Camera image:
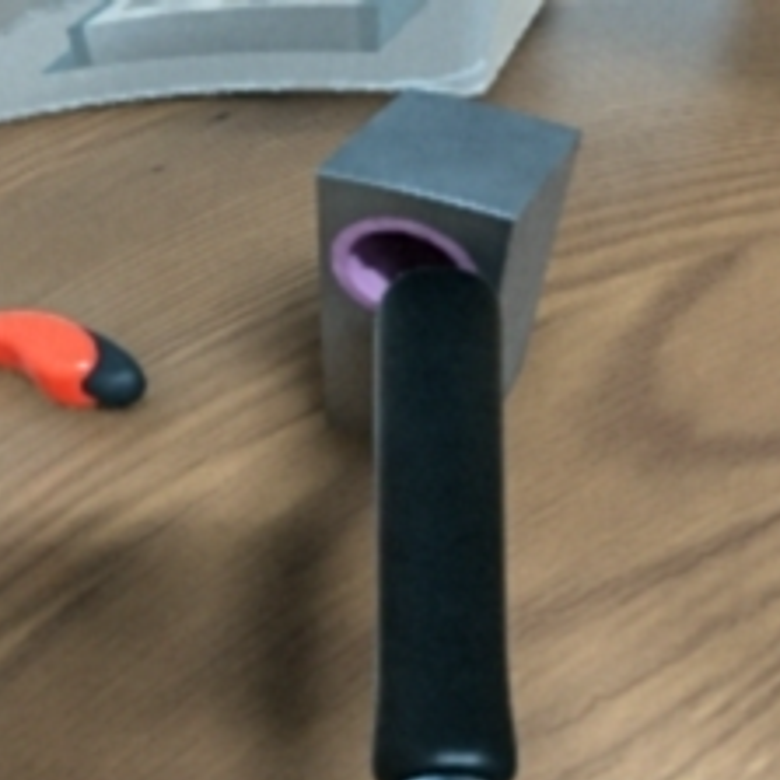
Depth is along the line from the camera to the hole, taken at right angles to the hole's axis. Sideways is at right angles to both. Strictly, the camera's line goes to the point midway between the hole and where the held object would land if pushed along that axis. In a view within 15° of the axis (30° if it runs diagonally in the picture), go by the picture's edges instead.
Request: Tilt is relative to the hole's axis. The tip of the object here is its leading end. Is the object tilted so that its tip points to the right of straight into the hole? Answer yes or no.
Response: no
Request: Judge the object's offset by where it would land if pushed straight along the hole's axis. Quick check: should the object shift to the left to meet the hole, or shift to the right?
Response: It should shift to the left.
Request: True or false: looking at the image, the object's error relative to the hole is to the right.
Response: True
